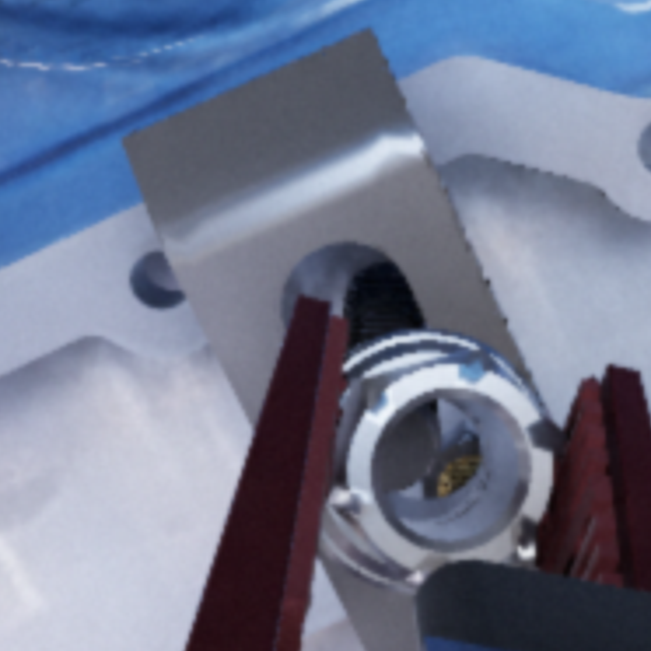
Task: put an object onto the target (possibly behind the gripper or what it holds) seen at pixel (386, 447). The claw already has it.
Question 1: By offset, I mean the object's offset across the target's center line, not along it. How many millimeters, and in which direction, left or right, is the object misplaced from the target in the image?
4.4 mm, right

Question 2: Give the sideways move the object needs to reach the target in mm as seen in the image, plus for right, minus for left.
-4.4 mm

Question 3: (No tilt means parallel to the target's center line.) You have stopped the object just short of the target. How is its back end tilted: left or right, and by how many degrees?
Right, 7°

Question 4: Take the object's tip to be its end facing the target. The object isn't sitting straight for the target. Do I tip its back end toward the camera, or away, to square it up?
Away

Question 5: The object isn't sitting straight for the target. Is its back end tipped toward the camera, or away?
Toward

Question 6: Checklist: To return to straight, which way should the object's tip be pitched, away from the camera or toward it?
The tip should be pitched 16° toward the camera.

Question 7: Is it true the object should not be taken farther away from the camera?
No
